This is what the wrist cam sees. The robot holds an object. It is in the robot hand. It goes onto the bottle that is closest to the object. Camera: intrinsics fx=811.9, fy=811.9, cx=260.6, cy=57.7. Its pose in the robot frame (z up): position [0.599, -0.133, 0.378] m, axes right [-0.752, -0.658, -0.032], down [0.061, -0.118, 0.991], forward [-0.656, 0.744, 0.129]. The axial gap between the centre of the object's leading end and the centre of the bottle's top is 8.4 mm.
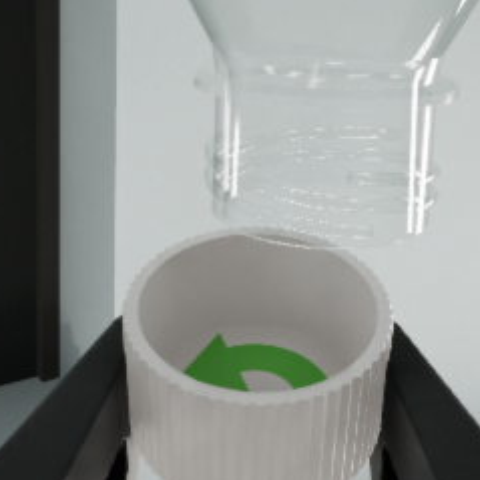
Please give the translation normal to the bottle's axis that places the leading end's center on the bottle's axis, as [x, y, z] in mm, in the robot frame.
[-11.2, 1.5, 0.0]
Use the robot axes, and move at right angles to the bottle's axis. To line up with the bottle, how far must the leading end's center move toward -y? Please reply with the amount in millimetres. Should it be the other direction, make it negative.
-1.5
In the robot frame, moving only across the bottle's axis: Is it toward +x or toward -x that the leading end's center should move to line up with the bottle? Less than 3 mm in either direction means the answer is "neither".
-x
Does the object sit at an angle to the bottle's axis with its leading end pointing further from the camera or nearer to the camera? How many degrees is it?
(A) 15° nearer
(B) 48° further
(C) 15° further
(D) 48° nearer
A
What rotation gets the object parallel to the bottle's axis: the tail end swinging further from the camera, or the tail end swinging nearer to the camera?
nearer
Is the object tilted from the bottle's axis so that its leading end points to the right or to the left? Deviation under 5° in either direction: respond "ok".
ok
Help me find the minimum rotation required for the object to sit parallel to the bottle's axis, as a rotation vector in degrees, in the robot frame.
[11, 10, 0]
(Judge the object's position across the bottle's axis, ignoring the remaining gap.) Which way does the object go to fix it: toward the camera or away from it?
Away from the camera, 8.9 mm.
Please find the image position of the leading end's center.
(258, 302)
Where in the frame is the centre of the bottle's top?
(319, 212)
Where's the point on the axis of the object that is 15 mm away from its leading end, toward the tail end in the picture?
(255, 400)
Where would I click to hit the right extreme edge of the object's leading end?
(393, 310)
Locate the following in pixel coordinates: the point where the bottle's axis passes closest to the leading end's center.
(316, 275)
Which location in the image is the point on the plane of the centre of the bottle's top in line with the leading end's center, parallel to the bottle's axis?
(260, 233)
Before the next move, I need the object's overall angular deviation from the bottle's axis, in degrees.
15°
